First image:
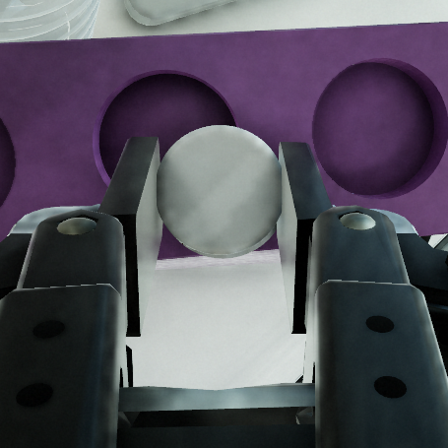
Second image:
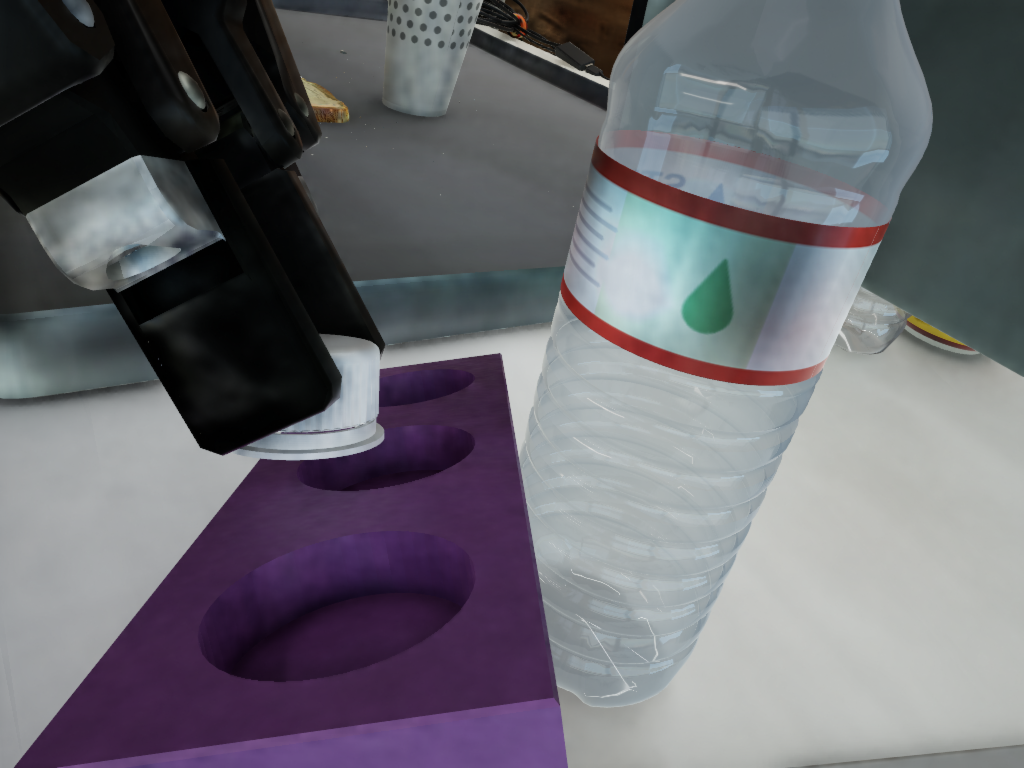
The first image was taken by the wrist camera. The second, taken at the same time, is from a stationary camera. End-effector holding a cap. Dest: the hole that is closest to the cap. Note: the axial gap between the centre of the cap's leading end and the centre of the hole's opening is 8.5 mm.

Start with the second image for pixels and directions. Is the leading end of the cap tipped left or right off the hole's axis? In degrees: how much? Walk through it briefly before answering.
Leading end at (301,439)
10 mm back along its center line: (301,380)
If it were straight, that would be at (289,382)
The difference has a component of 11.8 px right
At about 6.3 px/mm, that's 11.8 / 6.3 = 1.9 mm
Its tail end leans asin(1.9 / 10) = 11° that way, so its leading end points left
Final answer: left, 11 deg

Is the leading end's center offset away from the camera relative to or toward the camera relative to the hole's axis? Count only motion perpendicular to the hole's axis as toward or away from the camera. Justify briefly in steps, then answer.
Leading end at (301,439), hole at (387,454)
Gap along the axis ≈ 8.5 mm
Pushed straight in, it lands at (311,486)
Its miss has a component of 15.5 px toward the camera
Scale that way ≈ 1.85 px/mm
Offset = 15.5 / 1.85 = 8.4 mm
Final answer: toward

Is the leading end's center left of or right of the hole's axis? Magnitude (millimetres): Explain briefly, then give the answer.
Leading end at (301,439), hole at (387,454)
Gap along the axis ≈ 8.5 mm
Pushed straight in, it lands at (311,486)
Its miss has a component of 80.1 px left
Scale that way ≈ 5.77 px/mm
Offset = 80.1 / 5.77 = 13.9 mm
Final answer: left, 13.9 mm

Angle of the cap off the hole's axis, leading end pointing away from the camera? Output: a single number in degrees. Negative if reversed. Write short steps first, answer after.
If it were straight, the cap would be seen about 74° from end-on
It's seen about 75° from end-on
Its tail end leans 75 - 74 = 1° away from the camera, so its leading end points toward the camera
Final answer: -1

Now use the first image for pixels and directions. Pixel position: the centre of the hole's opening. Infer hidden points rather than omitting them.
(168,144)

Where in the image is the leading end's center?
(223,195)

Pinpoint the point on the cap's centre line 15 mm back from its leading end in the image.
(220,189)

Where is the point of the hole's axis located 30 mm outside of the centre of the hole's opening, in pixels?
(160,147)

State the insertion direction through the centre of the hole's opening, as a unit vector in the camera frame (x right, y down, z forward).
[-0.14, -0.12, 0.98]

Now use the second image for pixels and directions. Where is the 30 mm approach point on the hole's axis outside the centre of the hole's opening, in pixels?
(358,294)

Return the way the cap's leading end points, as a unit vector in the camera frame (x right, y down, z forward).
[-0.05, 0.98, 0.19]

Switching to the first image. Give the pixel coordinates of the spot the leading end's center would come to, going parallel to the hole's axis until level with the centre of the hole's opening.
(222,191)

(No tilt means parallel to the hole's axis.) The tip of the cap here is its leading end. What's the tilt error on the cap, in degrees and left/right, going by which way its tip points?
4° right

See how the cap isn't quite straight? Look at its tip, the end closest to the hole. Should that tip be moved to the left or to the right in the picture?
Left
